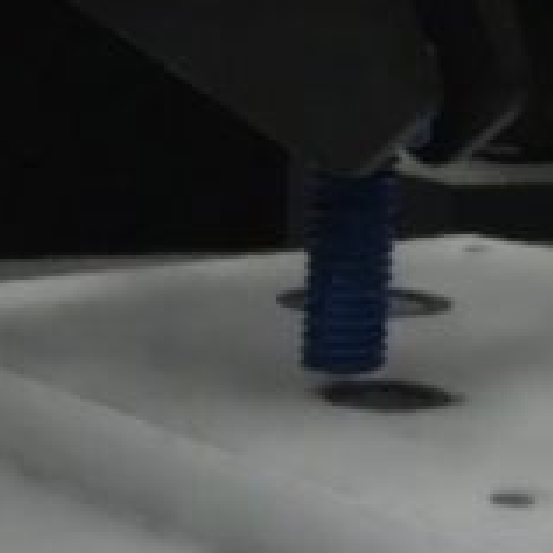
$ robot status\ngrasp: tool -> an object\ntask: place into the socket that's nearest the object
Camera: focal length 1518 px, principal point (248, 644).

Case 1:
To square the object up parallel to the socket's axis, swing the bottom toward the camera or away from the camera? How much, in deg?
0°
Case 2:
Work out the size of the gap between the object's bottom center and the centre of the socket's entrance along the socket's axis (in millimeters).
3 mm
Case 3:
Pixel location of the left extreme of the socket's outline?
(339, 393)
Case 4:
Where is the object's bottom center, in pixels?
(342, 365)
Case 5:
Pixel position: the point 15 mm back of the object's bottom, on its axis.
(353, 200)
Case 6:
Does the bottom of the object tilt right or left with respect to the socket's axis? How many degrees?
Left, 1°
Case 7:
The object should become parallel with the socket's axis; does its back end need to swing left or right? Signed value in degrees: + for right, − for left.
-1
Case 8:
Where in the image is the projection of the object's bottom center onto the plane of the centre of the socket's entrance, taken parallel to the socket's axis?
(341, 392)
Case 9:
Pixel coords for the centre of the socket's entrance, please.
(386, 395)
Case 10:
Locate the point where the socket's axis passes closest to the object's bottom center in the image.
(387, 368)
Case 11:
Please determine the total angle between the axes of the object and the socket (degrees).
1°
